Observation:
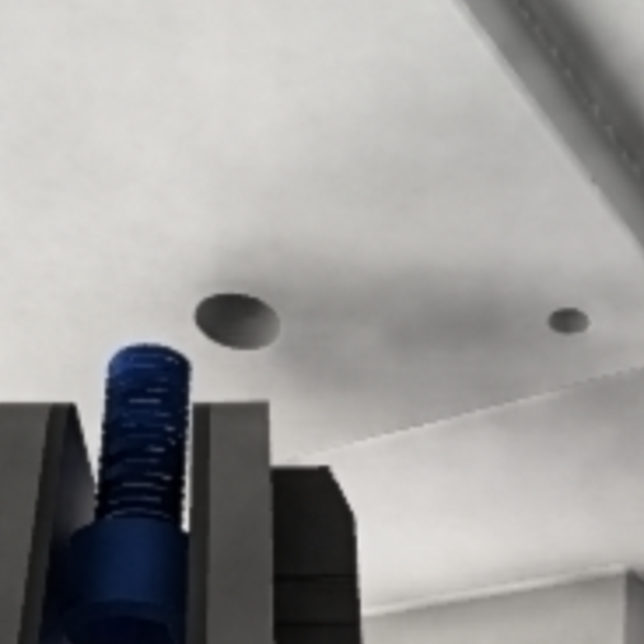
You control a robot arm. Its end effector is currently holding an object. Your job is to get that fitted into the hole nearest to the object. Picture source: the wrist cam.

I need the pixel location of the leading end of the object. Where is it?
(149, 364)
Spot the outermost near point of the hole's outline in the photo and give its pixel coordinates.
(245, 296)
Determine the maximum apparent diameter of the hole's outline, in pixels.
87 px
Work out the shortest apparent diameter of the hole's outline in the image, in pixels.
54 px
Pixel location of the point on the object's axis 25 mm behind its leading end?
(132, 597)
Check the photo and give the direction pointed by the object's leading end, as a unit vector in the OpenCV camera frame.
[0.07, -0.81, 0.59]
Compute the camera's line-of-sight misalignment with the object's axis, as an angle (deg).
55°
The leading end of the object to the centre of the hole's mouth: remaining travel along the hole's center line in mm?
9.2 mm
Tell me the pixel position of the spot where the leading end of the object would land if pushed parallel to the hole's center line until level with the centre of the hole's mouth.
(169, 293)
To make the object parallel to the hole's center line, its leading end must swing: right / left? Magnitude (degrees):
Right, 9°
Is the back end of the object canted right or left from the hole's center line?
Right
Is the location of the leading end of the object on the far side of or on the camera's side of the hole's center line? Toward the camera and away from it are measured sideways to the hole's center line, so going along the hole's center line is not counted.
Camera's side
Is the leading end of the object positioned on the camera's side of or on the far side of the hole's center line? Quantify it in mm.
Camera's side, 1.9 mm
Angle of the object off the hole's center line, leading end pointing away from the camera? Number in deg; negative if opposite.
0
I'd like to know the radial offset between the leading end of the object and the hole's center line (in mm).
7.8 mm
